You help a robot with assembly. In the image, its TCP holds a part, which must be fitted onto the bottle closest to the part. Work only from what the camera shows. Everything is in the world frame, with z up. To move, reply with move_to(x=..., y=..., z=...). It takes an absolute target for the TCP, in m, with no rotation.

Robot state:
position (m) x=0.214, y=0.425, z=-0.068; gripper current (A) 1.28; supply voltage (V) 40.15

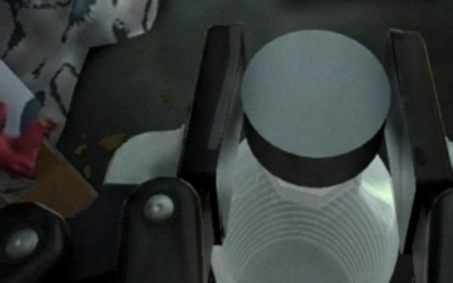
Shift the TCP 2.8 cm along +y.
move_to(x=0.214, y=0.453, z=-0.068)
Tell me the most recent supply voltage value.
40.15 V
